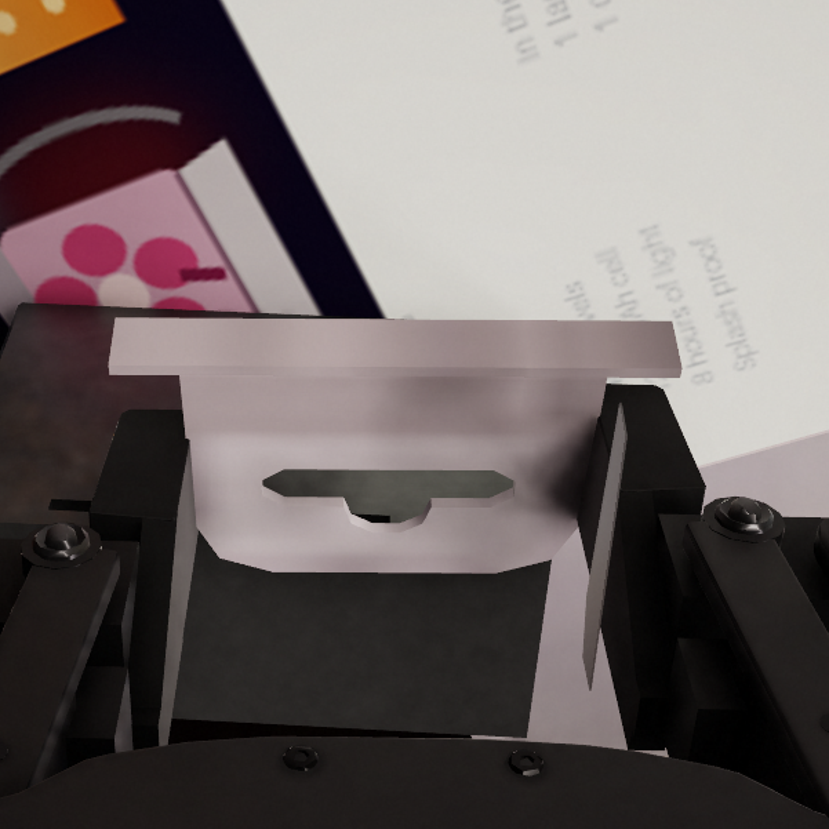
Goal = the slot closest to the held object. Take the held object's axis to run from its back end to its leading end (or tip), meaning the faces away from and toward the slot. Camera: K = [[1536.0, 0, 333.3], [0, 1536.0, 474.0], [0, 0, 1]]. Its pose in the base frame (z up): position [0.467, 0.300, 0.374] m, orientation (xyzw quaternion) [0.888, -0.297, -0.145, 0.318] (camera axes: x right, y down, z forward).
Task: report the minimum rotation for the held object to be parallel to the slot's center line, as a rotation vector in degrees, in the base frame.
[-6, 5, 0]
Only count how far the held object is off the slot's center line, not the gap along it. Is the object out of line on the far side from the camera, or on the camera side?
On the camera side, 16.6 mm.
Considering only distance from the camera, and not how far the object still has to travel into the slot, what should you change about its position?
Move it farther from the camera
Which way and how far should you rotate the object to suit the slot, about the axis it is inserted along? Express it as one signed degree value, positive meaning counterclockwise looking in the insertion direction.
-3°
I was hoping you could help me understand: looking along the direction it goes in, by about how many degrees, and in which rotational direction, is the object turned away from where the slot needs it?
3° counterclockwise
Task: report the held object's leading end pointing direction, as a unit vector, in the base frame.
[-0.63, -0.77, -0.13]
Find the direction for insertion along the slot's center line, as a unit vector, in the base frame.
[-0.63, -0.78, 0.00]
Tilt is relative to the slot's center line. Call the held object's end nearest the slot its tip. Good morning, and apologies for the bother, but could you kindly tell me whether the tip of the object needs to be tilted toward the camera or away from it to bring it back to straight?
Toward
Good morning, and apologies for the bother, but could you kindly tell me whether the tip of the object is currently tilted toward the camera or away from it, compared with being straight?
Away
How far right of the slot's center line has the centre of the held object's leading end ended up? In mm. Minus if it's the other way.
18.7
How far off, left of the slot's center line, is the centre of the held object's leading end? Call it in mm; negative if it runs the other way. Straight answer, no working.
-18.7
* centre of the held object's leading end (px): (384, 567)
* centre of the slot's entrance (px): (218, 512)
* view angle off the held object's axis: 39°
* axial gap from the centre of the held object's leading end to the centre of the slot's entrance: 6.8 mm
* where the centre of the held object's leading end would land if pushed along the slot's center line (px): (382, 611)
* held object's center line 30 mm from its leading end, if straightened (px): (393, 342)
